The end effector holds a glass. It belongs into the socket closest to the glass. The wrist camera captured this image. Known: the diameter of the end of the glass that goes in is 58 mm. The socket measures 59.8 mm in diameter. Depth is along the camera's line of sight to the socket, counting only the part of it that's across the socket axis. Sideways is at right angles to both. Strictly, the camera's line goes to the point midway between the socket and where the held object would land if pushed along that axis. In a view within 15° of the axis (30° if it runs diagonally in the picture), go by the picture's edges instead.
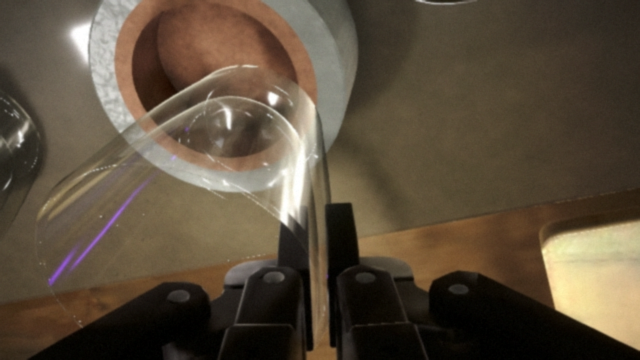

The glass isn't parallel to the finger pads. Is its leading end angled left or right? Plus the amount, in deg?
right, 11 degrees
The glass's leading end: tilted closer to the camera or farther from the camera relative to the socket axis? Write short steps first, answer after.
Leading end at (254, 125)
50 mm back along its center line: (210, 221)
If it were straight, that would be at (209, 216)
The difference has a component of 4.2 px farther from the camera
At about 2.68 px/mm, that's 4.2 / 2.68 = 1.6 mm
Its tail end leans asin(1.6 / 50) = 2° that way, so its leading end points closer to the camera
Final answer: closer
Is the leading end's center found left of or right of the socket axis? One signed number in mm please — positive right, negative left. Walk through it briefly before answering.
Leading end at (254, 125), socket at (214, 85)
Gap along the axis ≈ 11.5 mm
Pushed straight in, it lands at (262, 109)
Its miss has a component of 54.0 px right
Scale that way ≈ 2.91 px/mm
Offset = 54.0 / 2.91 = 18.6 mm
Final answer: 18.6
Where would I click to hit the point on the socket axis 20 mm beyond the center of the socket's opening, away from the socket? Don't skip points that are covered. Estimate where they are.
(196, 113)
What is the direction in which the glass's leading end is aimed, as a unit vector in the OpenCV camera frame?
[0.17, -0.60, 0.78]
